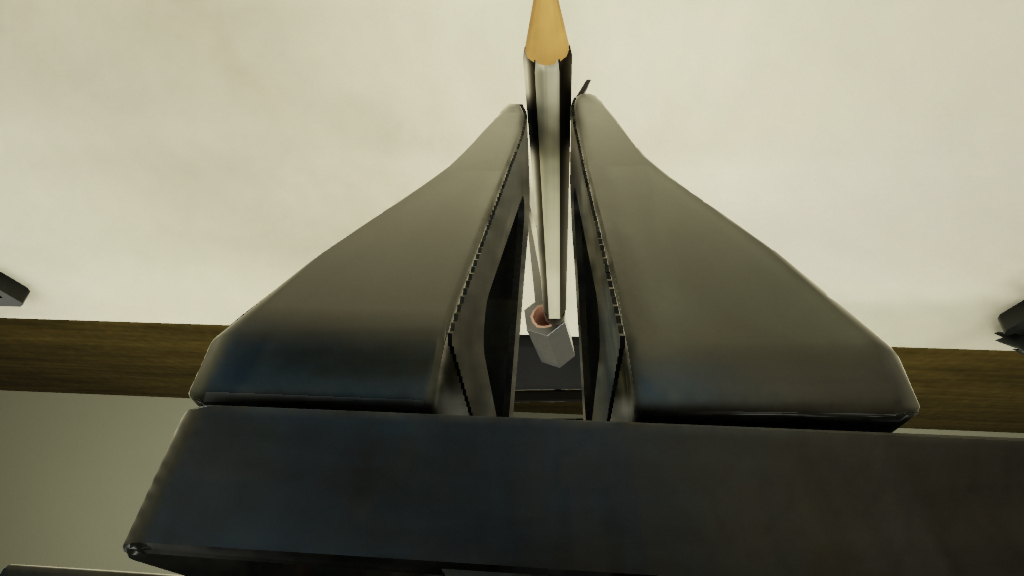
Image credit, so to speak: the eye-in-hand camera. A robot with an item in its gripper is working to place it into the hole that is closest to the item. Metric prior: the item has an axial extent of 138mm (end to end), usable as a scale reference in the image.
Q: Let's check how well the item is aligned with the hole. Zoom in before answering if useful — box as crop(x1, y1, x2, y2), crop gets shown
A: crop(510, 250, 610, 350)
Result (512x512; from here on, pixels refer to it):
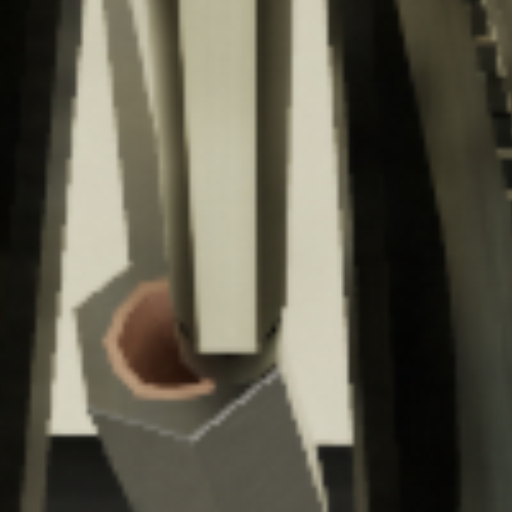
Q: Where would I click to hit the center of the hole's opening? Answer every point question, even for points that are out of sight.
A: (174, 337)
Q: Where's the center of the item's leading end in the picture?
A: (229, 341)
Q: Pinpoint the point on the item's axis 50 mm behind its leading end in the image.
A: (220, 18)
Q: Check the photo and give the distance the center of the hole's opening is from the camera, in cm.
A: 20.0 cm
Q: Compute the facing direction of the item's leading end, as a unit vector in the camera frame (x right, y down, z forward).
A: [0.08, 0.40, 0.91]
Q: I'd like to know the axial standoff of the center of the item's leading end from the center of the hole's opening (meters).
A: 0.002 m
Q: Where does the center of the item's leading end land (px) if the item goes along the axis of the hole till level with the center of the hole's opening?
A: (233, 354)
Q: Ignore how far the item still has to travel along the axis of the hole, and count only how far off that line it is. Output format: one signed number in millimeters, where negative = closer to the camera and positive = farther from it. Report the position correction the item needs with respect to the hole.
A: 3
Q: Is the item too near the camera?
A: Yes
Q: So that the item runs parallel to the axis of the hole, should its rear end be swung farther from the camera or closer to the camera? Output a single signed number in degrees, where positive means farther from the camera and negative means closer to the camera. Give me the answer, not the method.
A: 8
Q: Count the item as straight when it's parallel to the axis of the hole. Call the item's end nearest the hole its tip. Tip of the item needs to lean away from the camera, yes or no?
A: No
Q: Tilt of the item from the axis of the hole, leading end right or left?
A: left
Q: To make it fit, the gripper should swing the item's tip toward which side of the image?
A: Right
